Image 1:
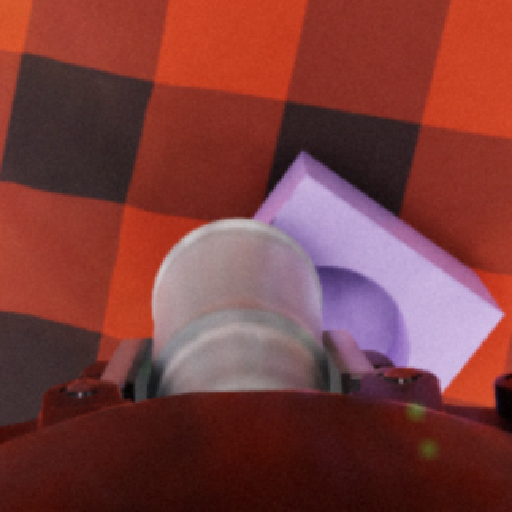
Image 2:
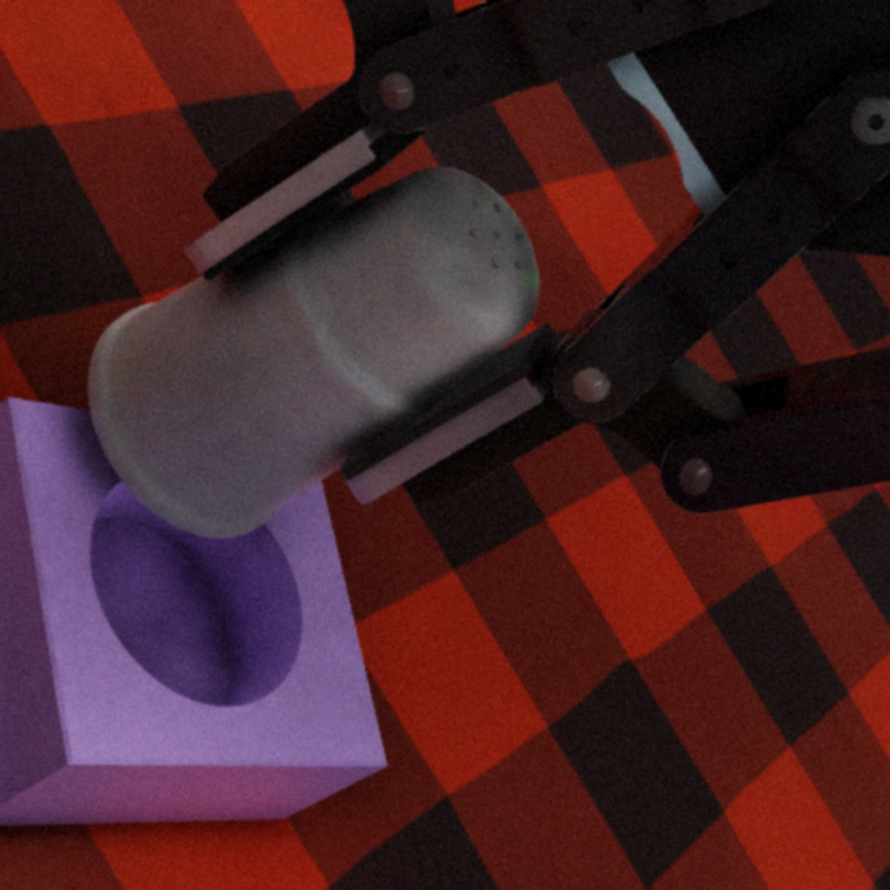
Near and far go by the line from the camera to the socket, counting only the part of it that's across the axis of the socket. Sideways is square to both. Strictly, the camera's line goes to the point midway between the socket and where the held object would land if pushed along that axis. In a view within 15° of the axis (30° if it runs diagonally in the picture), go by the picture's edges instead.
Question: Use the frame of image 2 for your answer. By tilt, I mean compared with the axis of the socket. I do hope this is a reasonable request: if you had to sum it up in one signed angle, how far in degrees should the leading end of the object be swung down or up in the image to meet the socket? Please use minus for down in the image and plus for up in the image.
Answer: -4°
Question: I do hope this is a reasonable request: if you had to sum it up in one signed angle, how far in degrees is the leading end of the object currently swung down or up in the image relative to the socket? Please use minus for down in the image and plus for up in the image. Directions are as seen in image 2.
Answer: +4°
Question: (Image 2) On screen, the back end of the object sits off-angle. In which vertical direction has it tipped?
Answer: Down
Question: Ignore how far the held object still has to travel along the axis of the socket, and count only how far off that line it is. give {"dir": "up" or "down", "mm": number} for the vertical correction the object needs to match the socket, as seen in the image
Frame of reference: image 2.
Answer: {"dir": "down", "mm": 24}
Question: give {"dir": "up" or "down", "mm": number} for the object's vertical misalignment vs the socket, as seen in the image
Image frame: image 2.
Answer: {"dir": "up", "mm": 24}
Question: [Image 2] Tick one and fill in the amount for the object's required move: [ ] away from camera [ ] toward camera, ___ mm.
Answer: Toward camera, 14 mm
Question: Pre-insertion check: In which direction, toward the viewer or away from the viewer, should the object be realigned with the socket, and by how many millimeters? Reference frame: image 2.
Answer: Toward the viewer, 14 mm
